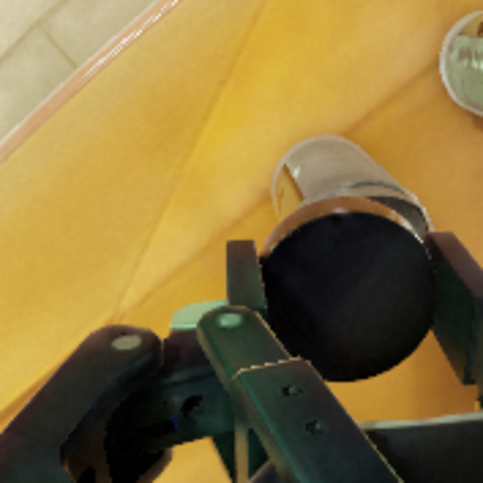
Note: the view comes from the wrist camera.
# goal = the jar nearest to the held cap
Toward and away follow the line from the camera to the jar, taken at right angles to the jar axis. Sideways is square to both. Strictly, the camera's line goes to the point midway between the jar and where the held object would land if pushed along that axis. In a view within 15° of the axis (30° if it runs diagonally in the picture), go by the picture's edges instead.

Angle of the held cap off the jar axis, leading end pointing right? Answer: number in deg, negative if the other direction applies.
+4
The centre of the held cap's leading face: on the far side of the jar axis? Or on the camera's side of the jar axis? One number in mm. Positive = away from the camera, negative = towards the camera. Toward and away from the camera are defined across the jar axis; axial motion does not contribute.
-7
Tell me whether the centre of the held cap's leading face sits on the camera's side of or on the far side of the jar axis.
Camera's side
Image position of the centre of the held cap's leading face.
(341, 281)
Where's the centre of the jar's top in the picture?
(370, 255)
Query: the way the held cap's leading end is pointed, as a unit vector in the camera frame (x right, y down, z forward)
[0.01, -0.35, 0.94]
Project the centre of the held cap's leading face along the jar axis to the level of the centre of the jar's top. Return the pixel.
(327, 252)
